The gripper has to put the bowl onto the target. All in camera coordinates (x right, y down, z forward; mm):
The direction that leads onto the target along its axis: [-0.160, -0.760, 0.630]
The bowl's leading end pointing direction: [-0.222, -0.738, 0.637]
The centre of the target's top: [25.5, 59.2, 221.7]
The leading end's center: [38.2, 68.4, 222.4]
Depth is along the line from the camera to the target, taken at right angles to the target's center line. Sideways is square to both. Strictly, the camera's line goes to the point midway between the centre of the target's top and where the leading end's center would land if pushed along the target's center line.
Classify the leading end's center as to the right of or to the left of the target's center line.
right
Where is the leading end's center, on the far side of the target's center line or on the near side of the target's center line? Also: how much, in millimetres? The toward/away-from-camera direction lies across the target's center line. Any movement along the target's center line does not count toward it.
8.8 mm to the far side
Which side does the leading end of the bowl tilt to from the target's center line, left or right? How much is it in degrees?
4° left
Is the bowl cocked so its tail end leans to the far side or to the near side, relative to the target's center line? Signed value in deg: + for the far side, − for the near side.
0
